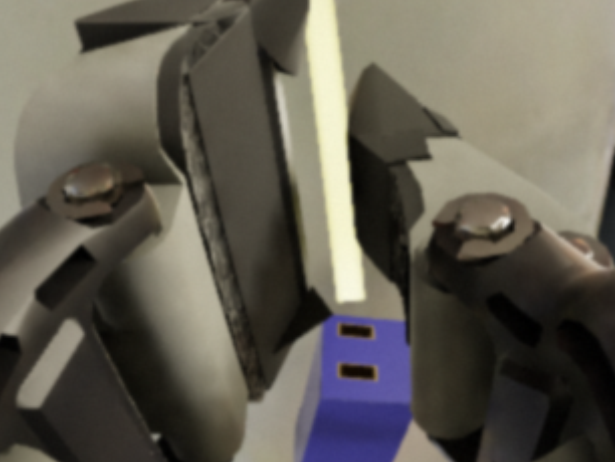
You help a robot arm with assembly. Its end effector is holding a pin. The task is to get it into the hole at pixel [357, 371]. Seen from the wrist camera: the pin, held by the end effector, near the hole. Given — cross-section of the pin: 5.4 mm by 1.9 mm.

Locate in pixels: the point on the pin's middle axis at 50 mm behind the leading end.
(323,49)
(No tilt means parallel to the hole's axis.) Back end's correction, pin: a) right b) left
a
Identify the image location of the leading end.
(350,298)
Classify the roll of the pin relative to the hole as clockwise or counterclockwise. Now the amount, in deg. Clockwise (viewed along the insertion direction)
Hard to tell from this view: somewhere between 8° clockwise and 20° counterclockwise. A closer look or another angle would help.
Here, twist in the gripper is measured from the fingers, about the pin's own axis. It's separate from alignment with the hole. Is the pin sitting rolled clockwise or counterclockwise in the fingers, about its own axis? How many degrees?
Unclear from this view: probably between 19° clockwise and 10° counterclockwise. A closer look or another angle would help.
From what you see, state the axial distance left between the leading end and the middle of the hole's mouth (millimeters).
21.5 mm
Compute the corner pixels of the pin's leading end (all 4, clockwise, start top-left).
(336,297), (364,294), (364,299), (337,302)
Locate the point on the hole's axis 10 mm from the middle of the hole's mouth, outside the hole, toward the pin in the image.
(366,340)
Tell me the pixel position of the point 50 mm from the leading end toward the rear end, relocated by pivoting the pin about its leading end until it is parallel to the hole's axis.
(402,56)
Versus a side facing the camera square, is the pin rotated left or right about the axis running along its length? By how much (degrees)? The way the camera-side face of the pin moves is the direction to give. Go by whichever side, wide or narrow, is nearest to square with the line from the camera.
Unclear from this view: somewhere between 4° left and 24° right. I'd look again from closer, or from another side.
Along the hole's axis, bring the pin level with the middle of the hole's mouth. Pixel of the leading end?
(332,370)
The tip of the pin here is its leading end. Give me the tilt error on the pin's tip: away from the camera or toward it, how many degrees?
Toward the camera, 3°
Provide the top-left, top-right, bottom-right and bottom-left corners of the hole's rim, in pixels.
(340,363), (374,366), (375,379), (340,376)
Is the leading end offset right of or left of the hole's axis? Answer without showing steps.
Left
